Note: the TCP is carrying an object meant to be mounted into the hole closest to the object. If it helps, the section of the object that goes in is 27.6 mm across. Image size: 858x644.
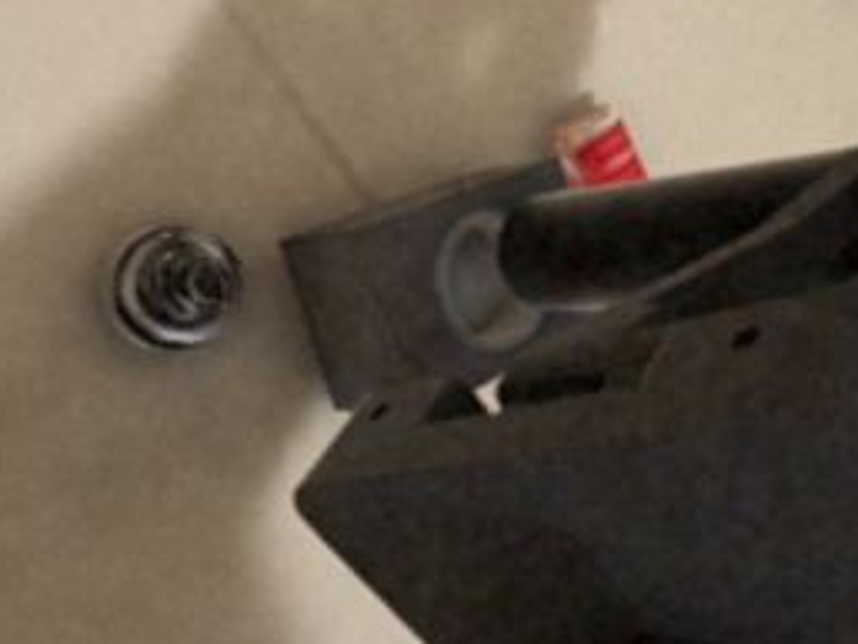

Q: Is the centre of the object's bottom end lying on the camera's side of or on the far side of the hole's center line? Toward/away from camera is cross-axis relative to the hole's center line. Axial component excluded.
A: Far side
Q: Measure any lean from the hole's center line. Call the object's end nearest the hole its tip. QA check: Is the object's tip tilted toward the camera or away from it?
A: The tip is tilted 4° away from the camera.
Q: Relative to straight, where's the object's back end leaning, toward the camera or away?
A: It's leaning toward the camera.
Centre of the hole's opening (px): [494, 280]
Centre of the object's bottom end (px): [544, 252]
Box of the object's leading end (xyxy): [496, 195, 590, 308]
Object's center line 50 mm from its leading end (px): [681, 241]
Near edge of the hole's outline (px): [442, 284]
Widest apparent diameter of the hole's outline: 125 px
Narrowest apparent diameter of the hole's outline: 102 px
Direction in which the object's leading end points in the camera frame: [-0.58, 0.06, 0.81]
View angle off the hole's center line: 35°
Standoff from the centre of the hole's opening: 3.8 mm
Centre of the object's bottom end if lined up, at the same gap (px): [504, 279]
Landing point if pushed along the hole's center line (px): [535, 252]
